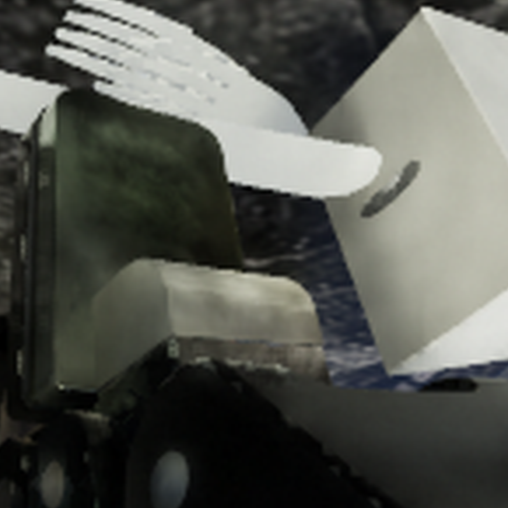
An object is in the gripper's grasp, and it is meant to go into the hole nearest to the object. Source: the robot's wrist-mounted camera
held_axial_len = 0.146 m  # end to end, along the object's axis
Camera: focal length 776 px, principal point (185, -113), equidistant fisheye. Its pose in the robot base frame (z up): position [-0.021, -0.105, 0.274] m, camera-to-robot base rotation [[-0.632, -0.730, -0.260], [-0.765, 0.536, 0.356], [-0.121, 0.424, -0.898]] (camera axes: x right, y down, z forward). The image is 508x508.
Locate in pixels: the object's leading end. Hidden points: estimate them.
(369, 177)
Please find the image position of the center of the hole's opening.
(390, 191)
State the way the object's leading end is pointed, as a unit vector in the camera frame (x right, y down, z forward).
[0.84, 0.32, 0.43]
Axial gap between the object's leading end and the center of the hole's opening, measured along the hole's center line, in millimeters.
2.8 mm
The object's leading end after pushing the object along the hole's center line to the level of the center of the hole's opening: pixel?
(382, 178)
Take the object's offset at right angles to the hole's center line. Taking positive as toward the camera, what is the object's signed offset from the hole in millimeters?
-2.2 mm
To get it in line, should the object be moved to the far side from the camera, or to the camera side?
To the camera side, 2.2 mm.
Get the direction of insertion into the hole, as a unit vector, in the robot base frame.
[-0.87, -0.33, -0.35]
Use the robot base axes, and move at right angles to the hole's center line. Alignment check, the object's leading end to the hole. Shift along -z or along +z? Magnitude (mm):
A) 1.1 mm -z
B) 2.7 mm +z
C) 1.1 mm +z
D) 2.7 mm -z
B
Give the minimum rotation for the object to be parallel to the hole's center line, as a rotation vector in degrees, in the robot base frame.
[0, 0, 1]
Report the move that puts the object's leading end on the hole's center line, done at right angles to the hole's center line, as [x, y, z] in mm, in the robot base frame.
[-0.8, -0.8, 2.7]
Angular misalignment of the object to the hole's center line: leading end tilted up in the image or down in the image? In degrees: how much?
0 degrees
